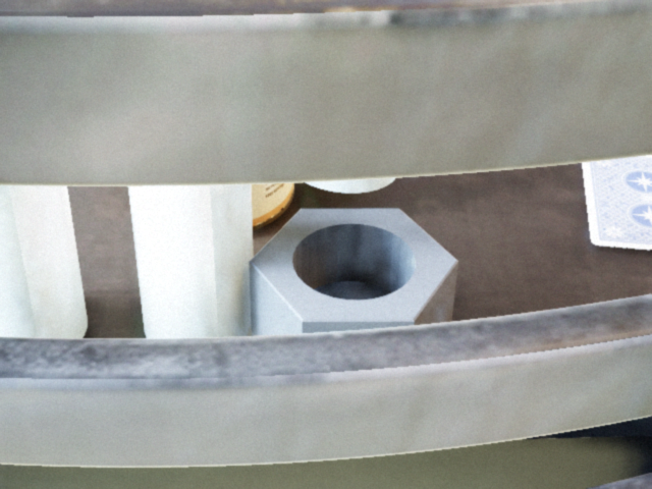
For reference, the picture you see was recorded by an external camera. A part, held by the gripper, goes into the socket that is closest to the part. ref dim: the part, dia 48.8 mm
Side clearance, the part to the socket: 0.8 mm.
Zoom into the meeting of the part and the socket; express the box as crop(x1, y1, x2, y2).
crop(160, 60, 430, 330)
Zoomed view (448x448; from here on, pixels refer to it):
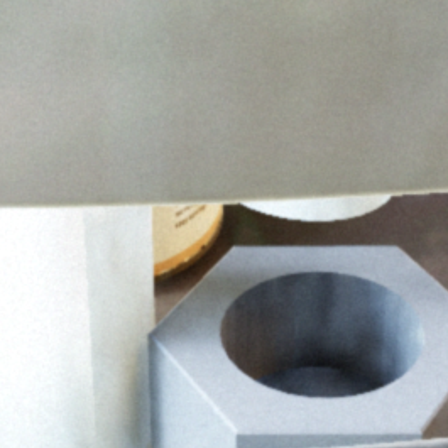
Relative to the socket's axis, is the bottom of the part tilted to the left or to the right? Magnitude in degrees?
6° left
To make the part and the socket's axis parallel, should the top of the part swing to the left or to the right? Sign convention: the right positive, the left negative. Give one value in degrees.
-6
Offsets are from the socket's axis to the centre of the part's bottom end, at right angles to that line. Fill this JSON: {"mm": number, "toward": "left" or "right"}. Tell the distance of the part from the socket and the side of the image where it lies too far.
{"mm": 7, "toward": "left"}
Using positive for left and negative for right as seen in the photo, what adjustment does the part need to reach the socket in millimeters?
-7 mm
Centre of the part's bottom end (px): [299, 167]
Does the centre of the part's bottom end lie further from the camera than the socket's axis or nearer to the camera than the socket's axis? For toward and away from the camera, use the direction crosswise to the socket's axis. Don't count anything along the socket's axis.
Further
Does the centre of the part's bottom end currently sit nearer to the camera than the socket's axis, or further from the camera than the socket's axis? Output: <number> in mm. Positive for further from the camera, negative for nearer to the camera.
25
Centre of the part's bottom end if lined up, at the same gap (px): [326, 226]
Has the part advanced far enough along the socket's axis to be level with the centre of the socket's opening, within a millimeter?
No
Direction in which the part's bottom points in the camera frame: [-0.12, 0.81, 0.57]
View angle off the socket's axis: 52°
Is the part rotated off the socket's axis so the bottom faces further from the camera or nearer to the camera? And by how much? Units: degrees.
3° nearer
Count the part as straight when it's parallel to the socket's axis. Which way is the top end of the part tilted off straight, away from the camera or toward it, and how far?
Away from the camera, 3 degrees
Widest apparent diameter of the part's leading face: 197 px
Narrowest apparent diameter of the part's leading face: 100 px
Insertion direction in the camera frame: [-0.02, 0.79, 0.61]
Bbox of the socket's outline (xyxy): [220, 272, 424, 397]
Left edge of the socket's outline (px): [219, 328]
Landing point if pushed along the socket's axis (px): [296, 270]
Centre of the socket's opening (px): [322, 332]
